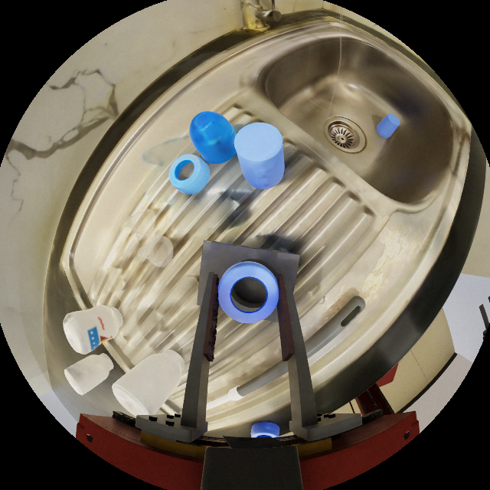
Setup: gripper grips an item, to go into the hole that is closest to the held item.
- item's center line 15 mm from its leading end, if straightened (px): (244, 295)
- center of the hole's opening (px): (252, 284)
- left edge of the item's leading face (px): (219, 289)
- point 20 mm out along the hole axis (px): (249, 289)
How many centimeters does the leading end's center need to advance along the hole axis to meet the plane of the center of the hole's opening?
Unclear from nearly end-on: about 1.80 to 3.50 cm. A look from the side would settle it.
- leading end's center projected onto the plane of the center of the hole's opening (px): (251, 284)
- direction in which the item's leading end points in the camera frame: [-0.01, 0.09, 1.00]
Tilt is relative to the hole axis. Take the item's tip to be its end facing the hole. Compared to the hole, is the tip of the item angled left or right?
Left.
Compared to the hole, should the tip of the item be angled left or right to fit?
Right.
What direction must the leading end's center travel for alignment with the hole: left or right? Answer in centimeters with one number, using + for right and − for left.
+0.12
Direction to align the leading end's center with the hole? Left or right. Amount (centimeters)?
right, 0.12 cm
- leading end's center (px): (248, 290)
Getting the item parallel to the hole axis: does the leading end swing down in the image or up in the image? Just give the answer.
up
